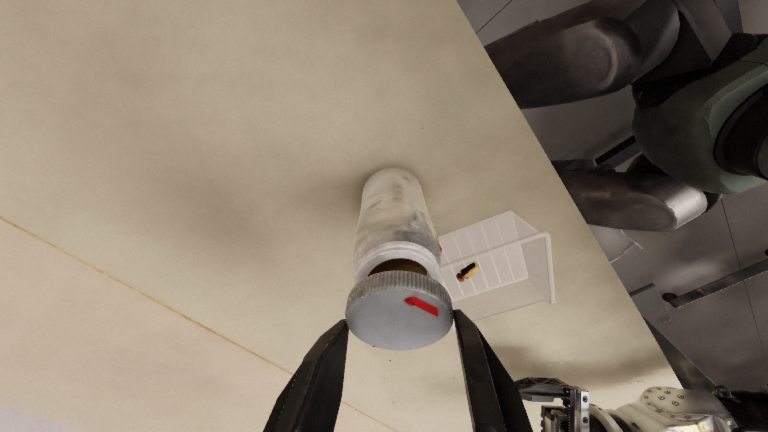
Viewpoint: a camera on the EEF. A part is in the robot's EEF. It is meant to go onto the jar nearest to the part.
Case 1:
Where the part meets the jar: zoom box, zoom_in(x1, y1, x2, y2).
zoom_in(290, 210, 470, 390)
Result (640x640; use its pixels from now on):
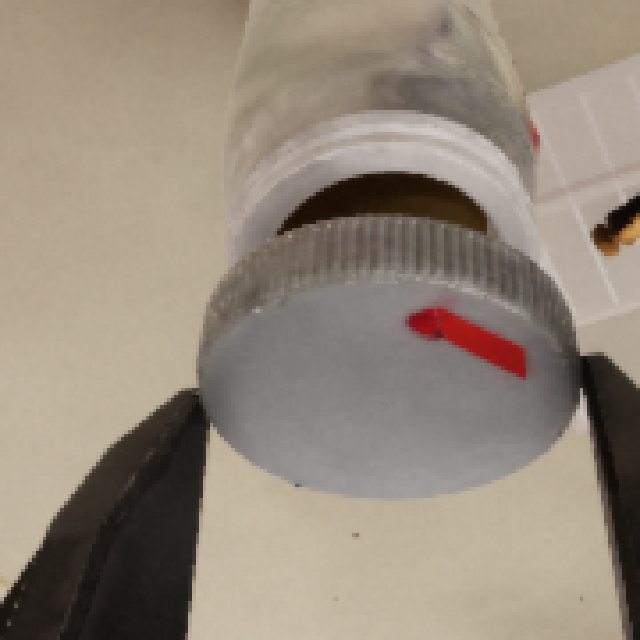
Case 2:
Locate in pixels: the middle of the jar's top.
[382, 268]
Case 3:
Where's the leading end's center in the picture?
[386, 342]
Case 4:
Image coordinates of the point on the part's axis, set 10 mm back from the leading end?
[386, 408]
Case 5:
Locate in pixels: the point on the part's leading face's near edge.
[377, 212]
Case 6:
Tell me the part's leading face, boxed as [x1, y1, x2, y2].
[203, 212, 574, 445]
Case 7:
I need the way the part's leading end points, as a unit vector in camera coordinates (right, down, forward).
[0.04, -0.57, 0.82]
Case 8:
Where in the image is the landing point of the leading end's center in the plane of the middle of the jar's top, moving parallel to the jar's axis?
[383, 296]
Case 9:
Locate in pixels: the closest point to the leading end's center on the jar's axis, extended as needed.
[385, 313]
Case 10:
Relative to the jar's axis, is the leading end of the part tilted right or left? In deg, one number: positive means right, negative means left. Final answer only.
+3
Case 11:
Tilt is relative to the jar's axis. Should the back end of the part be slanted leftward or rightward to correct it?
It should be slanted rightward.
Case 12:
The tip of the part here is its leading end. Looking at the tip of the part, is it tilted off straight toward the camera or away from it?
Toward
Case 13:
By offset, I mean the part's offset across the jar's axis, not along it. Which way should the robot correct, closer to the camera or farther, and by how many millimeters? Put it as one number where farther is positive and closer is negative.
-6 mm
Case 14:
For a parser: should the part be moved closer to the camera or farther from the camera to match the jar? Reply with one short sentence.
It should be moved closer to the camera.
